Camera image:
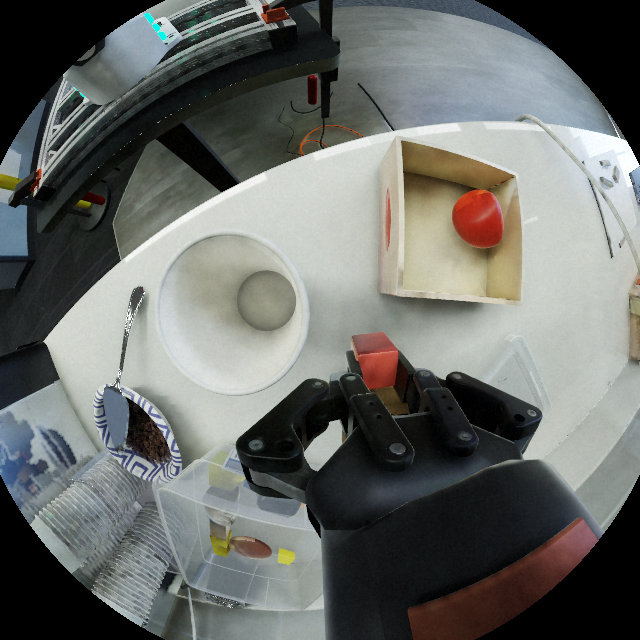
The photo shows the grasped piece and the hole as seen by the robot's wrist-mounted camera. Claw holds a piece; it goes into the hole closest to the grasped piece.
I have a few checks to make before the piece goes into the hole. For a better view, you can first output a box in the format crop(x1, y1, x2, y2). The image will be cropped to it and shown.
crop(240, 240, 440, 440)
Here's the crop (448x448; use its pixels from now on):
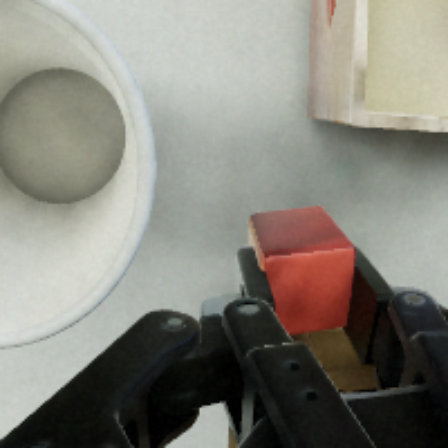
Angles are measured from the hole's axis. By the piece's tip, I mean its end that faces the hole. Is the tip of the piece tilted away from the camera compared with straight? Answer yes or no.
yes
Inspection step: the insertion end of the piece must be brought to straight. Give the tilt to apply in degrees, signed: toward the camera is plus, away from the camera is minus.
8°
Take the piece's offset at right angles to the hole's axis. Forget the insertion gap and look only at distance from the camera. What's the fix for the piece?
Move it toward the camera.
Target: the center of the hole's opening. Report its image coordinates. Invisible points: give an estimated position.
(368, 354)
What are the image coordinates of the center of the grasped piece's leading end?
(296, 307)
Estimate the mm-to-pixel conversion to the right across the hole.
3.1
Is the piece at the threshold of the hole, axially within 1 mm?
no
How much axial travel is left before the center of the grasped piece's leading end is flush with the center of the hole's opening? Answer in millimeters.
11.4 mm
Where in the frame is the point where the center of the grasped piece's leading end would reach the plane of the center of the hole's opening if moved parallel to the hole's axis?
(293, 339)
